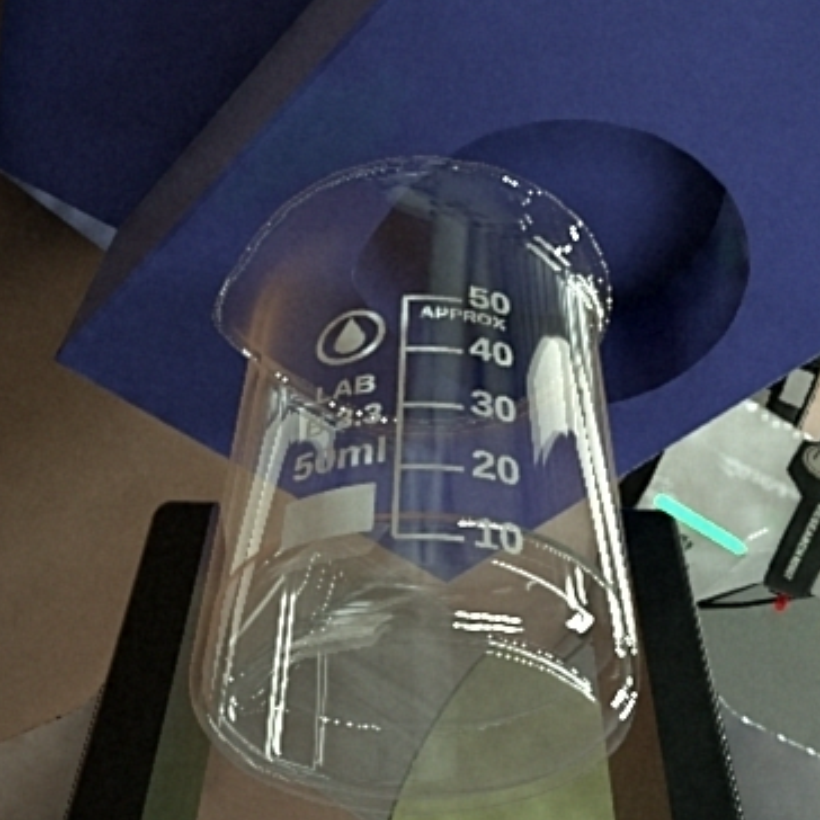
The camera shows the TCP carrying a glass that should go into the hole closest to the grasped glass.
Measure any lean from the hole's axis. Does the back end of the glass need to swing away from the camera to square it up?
No
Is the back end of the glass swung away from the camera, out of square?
Yes
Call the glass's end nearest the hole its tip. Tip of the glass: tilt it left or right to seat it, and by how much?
Right by 3°
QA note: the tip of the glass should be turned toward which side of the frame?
Right
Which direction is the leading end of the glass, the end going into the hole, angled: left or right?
left
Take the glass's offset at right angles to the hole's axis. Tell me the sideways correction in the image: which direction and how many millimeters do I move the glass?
Right, 18.0 mm
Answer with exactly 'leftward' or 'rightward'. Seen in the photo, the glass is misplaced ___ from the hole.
leftward
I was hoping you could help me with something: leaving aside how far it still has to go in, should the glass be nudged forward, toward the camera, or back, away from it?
forward
